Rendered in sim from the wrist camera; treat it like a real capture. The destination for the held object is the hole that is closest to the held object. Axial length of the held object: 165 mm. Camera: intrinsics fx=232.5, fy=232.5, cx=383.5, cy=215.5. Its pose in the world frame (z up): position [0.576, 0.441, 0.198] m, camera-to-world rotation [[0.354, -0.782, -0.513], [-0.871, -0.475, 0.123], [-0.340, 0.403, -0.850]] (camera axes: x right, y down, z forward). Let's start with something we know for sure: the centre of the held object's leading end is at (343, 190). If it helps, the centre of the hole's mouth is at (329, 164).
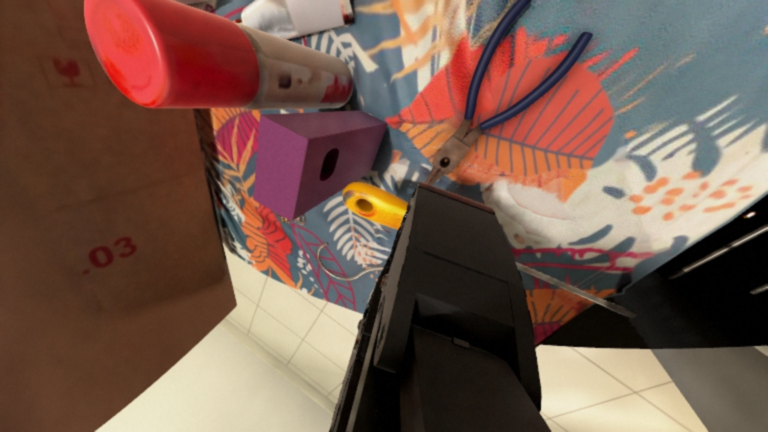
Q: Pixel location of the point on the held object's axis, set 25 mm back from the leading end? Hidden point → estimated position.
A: (382, 207)

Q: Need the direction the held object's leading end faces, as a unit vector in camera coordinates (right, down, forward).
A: [-0.91, -0.40, 0.12]

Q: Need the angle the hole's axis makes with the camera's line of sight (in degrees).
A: 66 deg

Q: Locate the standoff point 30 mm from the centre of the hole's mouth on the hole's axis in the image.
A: (374, 188)

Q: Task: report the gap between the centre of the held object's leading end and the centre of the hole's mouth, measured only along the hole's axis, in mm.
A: 13.3 mm

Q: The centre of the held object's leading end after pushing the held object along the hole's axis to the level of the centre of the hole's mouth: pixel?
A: (324, 180)

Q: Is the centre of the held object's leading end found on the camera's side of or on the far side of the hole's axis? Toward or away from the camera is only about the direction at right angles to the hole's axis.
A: far side

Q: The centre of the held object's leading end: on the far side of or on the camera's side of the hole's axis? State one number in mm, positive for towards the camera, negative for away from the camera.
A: -3.5

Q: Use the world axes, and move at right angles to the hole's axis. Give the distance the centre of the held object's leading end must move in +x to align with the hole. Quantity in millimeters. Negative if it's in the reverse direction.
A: 9.9

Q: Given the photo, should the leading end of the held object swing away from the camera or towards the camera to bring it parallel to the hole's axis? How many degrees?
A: away, 1 deg

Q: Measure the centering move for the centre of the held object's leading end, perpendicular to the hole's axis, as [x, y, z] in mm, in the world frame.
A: [9.9, 0.0, -1.3]

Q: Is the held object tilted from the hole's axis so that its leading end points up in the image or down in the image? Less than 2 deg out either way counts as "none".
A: down

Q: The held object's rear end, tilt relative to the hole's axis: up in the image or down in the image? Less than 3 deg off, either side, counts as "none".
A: up

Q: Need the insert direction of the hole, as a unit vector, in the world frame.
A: [0.00, 1.00, 0.00]

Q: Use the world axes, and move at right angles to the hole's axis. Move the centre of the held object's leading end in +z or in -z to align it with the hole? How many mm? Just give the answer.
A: -z, 1.3 mm
